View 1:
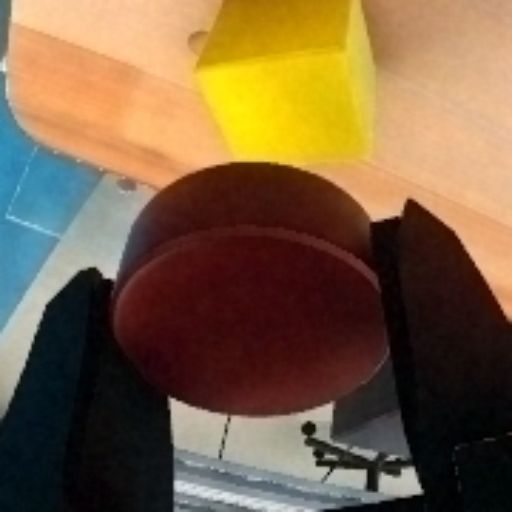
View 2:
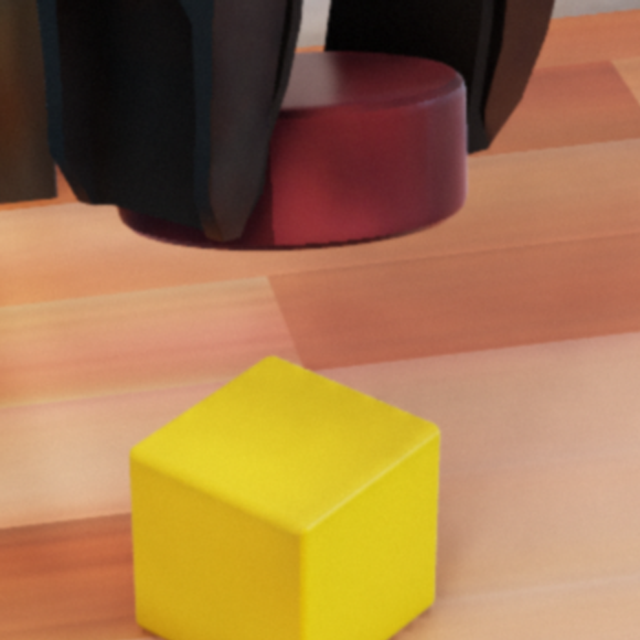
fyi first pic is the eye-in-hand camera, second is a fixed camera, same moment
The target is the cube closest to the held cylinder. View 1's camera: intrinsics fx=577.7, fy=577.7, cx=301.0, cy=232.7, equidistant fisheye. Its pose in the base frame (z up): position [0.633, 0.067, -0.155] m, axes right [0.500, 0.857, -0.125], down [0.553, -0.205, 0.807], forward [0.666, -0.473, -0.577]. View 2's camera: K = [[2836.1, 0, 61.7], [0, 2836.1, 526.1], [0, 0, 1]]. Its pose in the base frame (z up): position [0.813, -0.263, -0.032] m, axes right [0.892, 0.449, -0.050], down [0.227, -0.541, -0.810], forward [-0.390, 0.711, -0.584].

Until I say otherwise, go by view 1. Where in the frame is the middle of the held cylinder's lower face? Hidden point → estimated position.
(254, 265)
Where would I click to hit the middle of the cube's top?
(284, 116)
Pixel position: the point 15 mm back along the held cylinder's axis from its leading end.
(252, 335)
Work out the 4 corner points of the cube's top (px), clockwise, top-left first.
(190, 70), (343, 48), (370, 160), (238, 171)
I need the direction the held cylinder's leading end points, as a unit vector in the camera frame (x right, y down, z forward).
[-0.03, -0.64, 0.77]
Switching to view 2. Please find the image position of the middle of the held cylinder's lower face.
(291, 215)
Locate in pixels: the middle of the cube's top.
(284, 435)
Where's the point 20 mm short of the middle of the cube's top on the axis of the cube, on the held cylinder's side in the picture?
(283, 302)
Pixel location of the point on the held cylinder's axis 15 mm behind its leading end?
(287, 92)
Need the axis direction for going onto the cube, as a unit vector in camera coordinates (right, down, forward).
[0.05, 0.81, 0.58]
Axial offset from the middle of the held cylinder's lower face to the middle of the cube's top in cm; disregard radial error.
3.35 cm
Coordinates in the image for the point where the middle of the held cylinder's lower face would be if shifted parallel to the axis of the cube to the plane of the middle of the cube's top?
(292, 443)
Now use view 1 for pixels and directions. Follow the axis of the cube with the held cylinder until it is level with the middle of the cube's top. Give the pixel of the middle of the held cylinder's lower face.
(284, 124)
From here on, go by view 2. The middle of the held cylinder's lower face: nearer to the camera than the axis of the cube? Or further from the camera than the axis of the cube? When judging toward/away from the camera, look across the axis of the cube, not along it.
Nearer
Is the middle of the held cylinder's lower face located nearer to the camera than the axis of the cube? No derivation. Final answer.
Yes
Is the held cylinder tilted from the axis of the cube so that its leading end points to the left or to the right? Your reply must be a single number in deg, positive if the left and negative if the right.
-2
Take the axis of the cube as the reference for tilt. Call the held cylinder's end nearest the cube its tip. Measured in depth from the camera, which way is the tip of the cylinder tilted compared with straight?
Toward the camera
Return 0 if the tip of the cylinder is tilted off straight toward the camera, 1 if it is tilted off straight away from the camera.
0
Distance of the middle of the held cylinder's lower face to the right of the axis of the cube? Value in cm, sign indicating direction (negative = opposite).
0.11
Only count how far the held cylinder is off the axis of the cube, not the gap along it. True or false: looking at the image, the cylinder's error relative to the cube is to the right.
True
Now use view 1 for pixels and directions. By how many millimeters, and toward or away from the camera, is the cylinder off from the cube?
2.1 mm away from the camera.
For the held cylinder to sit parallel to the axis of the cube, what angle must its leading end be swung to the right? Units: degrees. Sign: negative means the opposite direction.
6
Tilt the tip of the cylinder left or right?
Right
